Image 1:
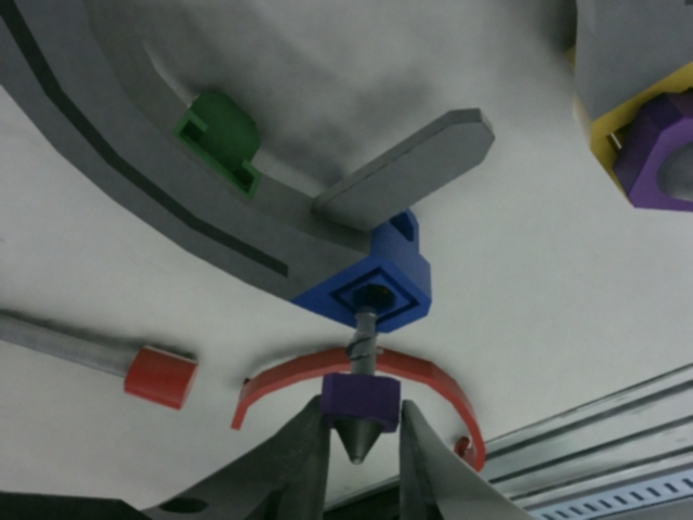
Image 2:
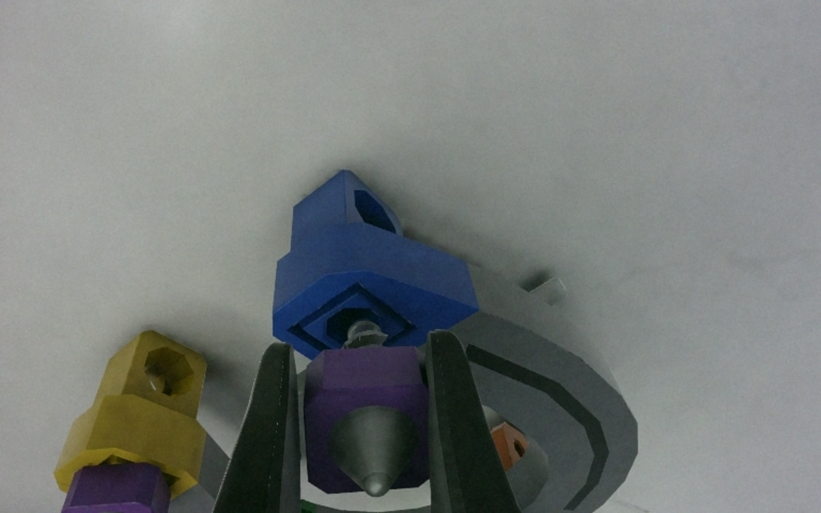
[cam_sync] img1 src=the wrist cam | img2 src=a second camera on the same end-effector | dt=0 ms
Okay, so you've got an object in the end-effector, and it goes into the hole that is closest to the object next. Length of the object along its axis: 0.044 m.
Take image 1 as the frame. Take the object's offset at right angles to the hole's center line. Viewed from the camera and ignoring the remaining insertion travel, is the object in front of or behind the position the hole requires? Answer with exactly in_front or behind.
behind

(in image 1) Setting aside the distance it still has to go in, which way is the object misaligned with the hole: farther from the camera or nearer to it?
Farther

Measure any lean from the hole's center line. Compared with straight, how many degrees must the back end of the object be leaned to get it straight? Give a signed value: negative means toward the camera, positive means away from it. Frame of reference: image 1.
-17°

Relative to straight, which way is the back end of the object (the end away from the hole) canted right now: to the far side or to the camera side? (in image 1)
Far side

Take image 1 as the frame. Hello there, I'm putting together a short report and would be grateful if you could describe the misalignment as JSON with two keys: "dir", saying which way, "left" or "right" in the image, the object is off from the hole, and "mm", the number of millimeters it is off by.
{"dir": "left", "mm": 2}

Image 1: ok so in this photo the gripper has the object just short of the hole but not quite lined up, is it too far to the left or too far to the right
too far to the left
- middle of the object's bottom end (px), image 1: (367, 308)
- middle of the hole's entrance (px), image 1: (374, 299)
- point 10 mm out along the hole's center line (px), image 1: (372, 325)
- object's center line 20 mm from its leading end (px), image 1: (362, 373)
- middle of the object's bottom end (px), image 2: (363, 328)
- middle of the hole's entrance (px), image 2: (354, 329)
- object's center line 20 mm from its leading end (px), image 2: (368, 386)
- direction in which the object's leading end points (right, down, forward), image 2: [-0.12, -0.41, 0.91]
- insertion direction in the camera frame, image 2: [-0.11, -0.66, 0.75]
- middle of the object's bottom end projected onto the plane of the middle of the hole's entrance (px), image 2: (363, 321)
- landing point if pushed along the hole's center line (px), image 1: (367, 304)

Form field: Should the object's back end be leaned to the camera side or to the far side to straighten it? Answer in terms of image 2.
The back end should be leaned 17° to the far side.

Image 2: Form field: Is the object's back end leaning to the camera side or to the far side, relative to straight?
The back end leans 17° to the camera side.
